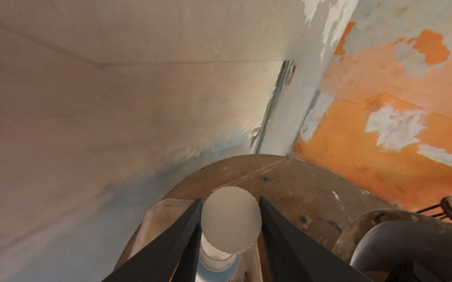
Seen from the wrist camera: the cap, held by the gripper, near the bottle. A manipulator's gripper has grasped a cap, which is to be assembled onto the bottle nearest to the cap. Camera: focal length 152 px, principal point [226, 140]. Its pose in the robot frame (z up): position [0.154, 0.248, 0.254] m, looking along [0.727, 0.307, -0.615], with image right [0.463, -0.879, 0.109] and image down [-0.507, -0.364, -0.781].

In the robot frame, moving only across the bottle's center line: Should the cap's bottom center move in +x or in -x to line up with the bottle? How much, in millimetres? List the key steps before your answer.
Move right ≈ -5.6 mm, along [0.23, -0.97, 0.00]
Move away from the camera ≈ -1.5 mm, along [0.97, 0.23, 0.00]
x: -5.6 × 0.23 + -1.5 × 0.97 = -2.7 mm
Answer: -x, 2.7 mm
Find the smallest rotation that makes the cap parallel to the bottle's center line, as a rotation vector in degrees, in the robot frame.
[2, 16, 0]
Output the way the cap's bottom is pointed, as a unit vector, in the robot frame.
[0.28, -0.03, -0.96]
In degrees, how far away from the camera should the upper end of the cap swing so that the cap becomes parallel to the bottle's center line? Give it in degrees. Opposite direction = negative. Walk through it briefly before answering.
Bottom at [231, 219]
10 mm back along its center line: [231, 216]
If it were straight, that would be at [233, 213]
The difference has a component of 3.7 px towards the camera
At about 1.43 px/mm, that's 3.7 / 1.43 = 2.6 mm
Its upper end leans asin(2.6 / 10) = 15° that way, so its bottom points away from the camera
Answer: 15
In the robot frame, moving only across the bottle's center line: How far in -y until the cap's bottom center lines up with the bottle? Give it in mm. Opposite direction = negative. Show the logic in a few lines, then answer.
Move right ≈ -5.6 mm, along [0.23, -0.97, 0.00]
Move away from the camera ≈ -1.5 mm, along [0.97, 0.23, 0.00]
y: -5.6 × -0.97 + -1.5 × 0.23 = 5.1 mm
Answer: -5.1
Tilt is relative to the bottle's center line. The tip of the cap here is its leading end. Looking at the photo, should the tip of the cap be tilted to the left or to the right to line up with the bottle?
To the left.
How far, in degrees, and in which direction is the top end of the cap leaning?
5° to the left
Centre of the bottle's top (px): [219, 237]
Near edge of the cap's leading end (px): [224, 253]
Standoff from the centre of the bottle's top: 33.3 mm
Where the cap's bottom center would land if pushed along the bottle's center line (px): [226, 237]
